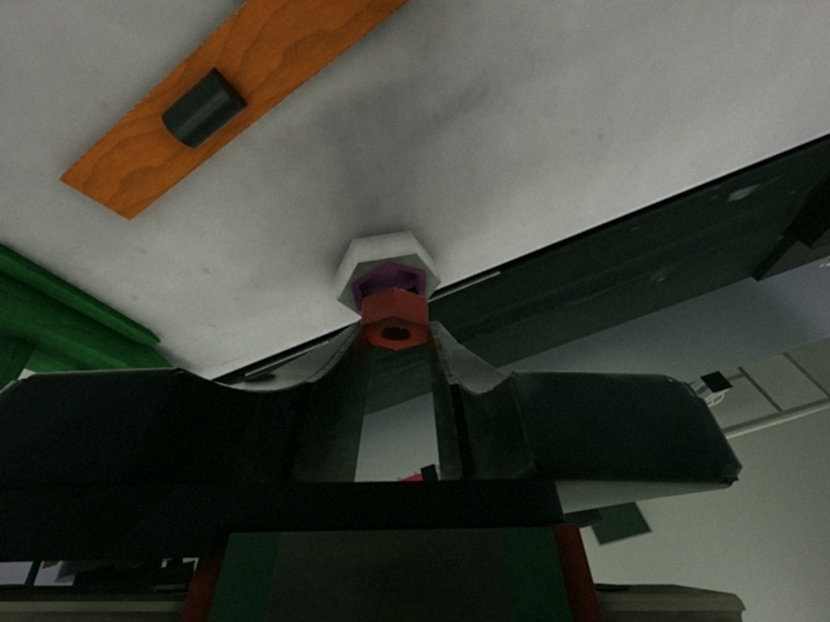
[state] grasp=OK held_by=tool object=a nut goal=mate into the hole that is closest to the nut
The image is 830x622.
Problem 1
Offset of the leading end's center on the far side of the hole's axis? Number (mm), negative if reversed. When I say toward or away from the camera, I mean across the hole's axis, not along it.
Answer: 0
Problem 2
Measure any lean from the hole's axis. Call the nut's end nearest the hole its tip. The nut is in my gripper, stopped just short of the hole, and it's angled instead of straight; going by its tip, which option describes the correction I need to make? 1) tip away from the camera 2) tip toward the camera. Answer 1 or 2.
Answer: 1
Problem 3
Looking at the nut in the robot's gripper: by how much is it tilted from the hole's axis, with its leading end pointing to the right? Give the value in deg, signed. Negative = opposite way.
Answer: +14
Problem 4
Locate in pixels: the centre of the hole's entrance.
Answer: x=390, y=291
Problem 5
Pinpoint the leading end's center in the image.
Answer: x=396, y=307
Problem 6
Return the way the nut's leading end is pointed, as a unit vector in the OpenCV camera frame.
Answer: [0.00, -0.85, 0.52]
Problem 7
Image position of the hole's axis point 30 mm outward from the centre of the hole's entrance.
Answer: x=403, y=343
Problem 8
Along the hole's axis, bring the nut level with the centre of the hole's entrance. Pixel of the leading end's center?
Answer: x=391, y=290
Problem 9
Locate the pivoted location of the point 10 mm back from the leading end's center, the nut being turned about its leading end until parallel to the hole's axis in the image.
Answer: x=400, y=325
